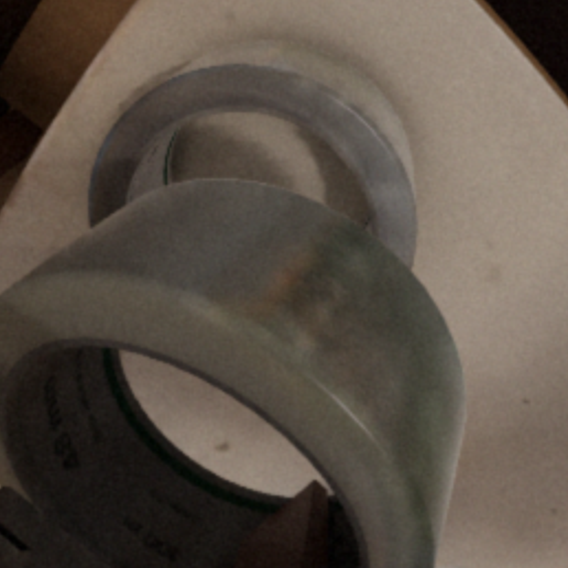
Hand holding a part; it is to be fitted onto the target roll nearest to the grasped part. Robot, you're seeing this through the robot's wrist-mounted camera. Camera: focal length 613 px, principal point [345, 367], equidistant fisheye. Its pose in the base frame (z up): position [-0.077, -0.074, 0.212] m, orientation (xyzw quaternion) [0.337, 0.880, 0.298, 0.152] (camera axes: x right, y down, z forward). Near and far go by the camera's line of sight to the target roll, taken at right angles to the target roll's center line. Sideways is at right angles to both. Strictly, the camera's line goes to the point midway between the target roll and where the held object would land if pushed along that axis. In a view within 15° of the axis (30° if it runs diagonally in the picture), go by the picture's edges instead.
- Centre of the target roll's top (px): [243, 235]
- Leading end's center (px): [251, 383]
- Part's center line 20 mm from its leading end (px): [218, 434]
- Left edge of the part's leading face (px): [77, 290]
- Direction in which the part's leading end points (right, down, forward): [0.27, -0.56, 0.78]
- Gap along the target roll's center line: 4.9 cm
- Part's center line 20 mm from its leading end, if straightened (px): [236, 440]
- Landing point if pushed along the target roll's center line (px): [280, 283]

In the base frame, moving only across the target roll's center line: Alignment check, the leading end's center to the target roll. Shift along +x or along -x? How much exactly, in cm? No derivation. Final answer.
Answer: 0.4 cm -x

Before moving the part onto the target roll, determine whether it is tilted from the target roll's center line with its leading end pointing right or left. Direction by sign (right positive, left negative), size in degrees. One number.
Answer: 12

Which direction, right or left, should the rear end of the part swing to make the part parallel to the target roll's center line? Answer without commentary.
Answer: Right

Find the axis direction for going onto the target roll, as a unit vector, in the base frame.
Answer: [0.00, 0.00, -1.00]

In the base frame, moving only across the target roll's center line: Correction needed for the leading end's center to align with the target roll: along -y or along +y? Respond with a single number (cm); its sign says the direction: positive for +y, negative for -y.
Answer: -1.9

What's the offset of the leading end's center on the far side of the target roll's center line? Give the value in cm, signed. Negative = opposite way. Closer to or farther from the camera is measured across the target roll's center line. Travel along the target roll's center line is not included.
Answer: 1.1

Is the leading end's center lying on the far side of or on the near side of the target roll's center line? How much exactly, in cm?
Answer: 1.1 cm to the far side

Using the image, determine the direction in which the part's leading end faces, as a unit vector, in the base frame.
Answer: [-0.11, 0.18, -0.98]
